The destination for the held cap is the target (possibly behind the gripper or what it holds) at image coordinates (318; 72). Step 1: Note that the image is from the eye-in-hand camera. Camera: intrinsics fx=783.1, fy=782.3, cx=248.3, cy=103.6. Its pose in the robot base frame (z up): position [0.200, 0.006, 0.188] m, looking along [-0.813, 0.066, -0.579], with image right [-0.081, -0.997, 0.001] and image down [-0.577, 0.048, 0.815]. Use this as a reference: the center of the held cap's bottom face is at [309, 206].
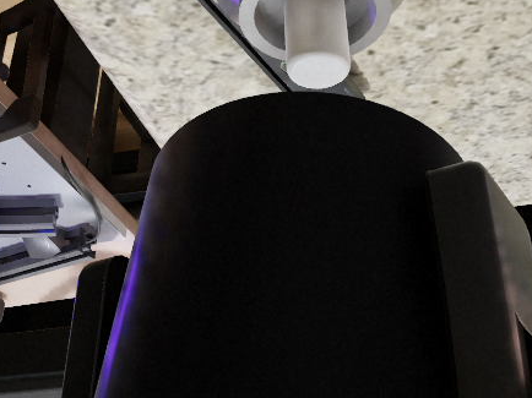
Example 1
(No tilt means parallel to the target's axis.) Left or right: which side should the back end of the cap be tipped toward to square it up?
Right
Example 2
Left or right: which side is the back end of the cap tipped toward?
Left
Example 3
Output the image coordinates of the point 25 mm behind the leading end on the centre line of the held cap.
[300, 351]
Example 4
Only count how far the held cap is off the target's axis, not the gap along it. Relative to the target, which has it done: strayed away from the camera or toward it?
toward
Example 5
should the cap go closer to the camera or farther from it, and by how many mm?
farther from the camera, 5 mm
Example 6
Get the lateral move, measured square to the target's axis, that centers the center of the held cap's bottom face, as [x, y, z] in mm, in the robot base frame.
[-4.6, -2.9, 0.0]
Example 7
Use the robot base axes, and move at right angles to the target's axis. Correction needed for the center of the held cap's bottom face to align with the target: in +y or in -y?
-y
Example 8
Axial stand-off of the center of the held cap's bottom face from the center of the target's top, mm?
30 mm
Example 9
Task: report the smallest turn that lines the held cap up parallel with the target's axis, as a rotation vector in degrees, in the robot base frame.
[5, -10, 0]
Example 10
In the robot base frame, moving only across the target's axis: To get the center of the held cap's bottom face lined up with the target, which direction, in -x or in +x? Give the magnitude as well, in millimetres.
-x, 5 mm
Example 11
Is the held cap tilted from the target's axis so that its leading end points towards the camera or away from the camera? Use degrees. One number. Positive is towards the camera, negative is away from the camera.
-10
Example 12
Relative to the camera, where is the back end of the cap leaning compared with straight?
Toward the camera
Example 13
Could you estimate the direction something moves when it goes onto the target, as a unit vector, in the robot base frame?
[0.00, 0.00, -1.00]
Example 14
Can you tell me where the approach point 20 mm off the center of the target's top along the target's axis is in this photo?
[324, 165]
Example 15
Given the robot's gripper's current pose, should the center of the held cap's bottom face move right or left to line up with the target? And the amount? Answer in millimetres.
Right, 3 mm
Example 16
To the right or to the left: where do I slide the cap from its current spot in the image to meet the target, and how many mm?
To the right, 3 mm
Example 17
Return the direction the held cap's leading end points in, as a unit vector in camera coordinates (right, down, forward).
[0.10, -0.70, 0.71]
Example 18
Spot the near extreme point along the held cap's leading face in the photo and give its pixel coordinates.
[304, 89]
